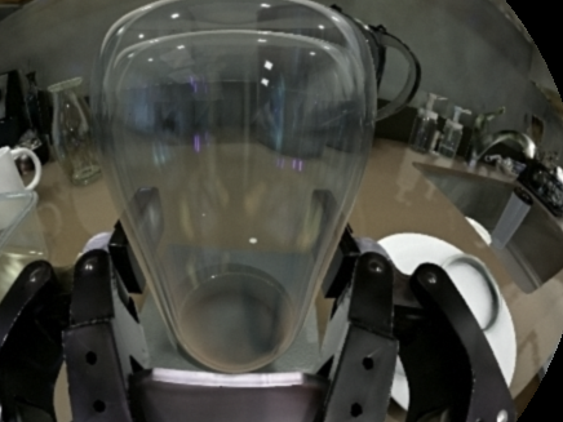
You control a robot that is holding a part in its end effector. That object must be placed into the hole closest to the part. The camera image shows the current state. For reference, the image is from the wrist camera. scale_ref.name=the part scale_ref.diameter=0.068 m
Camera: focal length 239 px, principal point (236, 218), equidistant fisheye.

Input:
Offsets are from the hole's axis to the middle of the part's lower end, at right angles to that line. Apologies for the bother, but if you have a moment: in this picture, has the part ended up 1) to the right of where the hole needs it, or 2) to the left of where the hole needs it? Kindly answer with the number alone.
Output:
1

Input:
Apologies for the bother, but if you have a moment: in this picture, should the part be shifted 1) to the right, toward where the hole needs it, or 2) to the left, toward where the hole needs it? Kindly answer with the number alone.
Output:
2

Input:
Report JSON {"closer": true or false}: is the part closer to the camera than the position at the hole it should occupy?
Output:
{"closer": true}

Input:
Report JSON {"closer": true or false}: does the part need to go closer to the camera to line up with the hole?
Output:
{"closer": false}

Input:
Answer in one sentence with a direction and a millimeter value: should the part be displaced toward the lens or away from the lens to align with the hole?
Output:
It should be displaced 4.6 mm away from the lens.
